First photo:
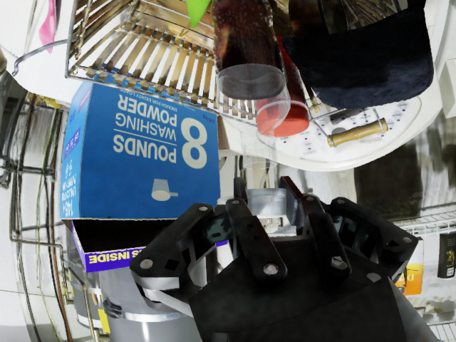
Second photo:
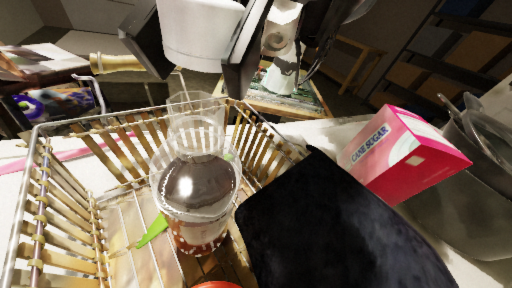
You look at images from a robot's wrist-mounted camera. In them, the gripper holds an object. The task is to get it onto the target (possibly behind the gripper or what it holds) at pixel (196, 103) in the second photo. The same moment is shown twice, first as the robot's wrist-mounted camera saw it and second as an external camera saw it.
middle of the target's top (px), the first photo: (260, 165)
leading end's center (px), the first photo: (264, 189)
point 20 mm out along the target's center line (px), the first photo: (261, 192)
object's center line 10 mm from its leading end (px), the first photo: (265, 203)
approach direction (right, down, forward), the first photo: [-0.03, -0.98, 0.19]
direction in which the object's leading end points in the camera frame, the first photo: [-0.01, -0.99, 0.17]
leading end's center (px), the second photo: (205, 57)
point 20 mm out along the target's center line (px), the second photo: (194, 58)
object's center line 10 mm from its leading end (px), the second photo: (204, 29)
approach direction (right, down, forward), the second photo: [-0.21, 0.71, 0.67]
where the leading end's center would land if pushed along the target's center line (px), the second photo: (205, 98)
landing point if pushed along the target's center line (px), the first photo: (263, 163)
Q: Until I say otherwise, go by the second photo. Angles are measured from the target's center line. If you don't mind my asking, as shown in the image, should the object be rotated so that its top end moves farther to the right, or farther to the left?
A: Its top end should move 2° farther to the right.
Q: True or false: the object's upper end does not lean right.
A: true
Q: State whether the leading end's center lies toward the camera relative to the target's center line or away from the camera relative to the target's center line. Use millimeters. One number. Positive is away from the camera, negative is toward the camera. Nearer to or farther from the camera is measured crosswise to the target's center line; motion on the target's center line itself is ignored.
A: 5
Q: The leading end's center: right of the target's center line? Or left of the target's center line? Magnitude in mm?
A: right, 4 mm
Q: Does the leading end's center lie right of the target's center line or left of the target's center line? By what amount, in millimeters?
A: right, 4 mm
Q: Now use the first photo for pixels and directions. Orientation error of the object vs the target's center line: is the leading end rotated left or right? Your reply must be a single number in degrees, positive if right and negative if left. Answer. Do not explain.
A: 2
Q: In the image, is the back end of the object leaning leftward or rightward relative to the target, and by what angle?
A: Leftward, 2°
